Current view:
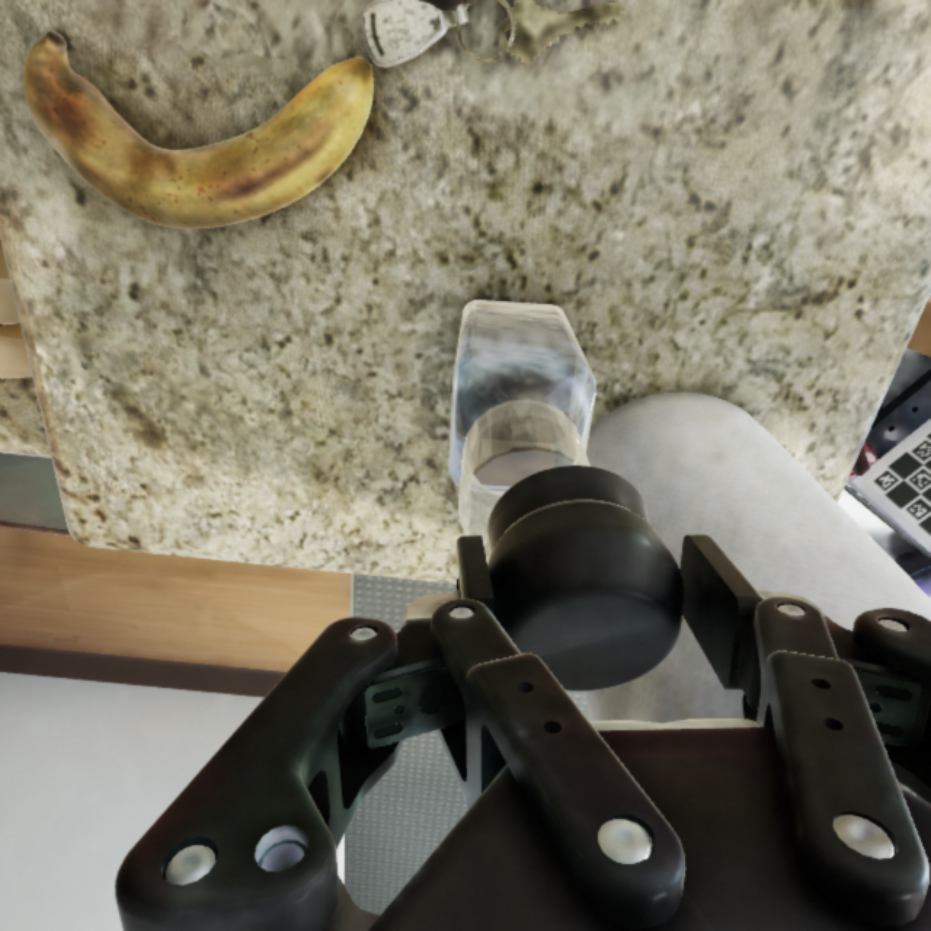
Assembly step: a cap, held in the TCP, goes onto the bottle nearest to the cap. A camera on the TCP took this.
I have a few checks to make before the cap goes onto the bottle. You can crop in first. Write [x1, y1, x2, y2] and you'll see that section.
[370, 380, 690, 700]
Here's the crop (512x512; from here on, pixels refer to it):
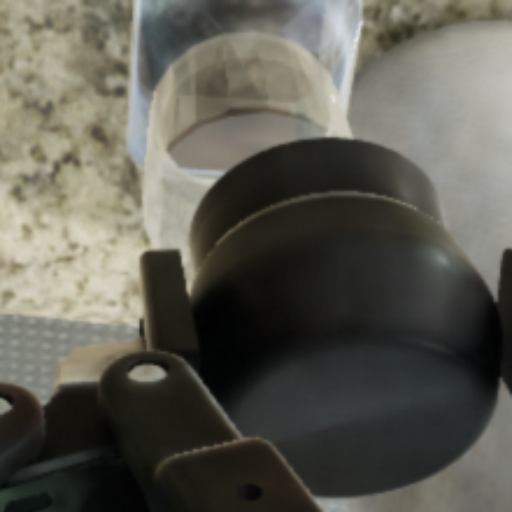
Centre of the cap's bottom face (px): [315, 235]
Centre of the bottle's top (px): [255, 212]
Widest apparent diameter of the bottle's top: 222 px
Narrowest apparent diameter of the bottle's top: 186 px
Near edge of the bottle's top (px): [237, 114]
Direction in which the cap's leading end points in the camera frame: [-0.02, -0.62, 0.79]
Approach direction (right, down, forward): [0.03, -0.46, 0.89]
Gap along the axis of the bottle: 6.3 mm
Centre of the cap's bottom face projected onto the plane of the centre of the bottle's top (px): [311, 217]
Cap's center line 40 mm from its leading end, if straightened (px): [345, 379]
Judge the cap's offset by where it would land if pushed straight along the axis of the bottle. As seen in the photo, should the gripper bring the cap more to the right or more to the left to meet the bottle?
It should bring it more to the left.
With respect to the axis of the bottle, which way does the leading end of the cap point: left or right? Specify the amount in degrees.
Left, 1 degree
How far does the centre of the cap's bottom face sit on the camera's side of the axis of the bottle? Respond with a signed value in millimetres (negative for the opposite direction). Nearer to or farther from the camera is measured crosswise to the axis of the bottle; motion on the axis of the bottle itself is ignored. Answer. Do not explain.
-3.1
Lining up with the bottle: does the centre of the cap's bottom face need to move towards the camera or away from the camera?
Towards
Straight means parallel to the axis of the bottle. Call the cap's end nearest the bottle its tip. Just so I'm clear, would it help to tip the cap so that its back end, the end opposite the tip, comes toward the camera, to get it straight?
Yes
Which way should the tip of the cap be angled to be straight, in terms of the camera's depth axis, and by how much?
Away from the camera, 11°
